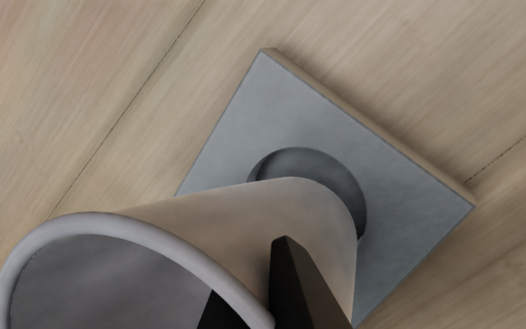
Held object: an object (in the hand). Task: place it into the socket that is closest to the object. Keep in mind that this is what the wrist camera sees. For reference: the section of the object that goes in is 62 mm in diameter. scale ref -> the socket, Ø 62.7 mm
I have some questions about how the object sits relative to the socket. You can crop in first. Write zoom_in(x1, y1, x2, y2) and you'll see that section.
zoom_in(180, 79, 430, 329)
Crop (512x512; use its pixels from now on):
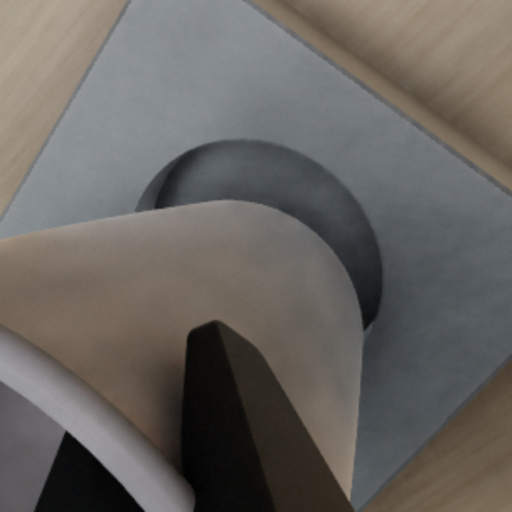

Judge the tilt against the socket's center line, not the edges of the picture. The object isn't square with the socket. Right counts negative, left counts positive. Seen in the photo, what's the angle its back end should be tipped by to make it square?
-3°

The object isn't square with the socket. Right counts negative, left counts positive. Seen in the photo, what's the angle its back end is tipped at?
3°

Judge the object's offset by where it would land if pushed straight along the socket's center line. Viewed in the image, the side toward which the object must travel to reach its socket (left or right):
Left

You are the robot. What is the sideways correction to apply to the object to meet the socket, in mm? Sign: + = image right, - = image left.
-1 mm

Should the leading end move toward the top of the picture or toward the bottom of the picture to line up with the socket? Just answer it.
up

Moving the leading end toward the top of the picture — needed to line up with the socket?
yes

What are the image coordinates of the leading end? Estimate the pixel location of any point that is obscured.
(245, 314)

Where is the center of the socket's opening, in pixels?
(248, 268)

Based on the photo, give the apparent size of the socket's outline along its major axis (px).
267 px

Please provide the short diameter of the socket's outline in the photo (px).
236 px

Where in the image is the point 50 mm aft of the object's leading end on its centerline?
(150, 415)

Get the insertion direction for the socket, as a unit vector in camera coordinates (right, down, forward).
[0.37, -0.25, 0.90]

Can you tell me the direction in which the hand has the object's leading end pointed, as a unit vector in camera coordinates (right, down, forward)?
[0.42, -0.25, 0.87]

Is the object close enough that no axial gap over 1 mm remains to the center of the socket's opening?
no

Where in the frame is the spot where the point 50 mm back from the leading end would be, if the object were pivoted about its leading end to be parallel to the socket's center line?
(164, 416)

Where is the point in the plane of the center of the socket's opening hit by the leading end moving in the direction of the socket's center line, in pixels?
(253, 303)
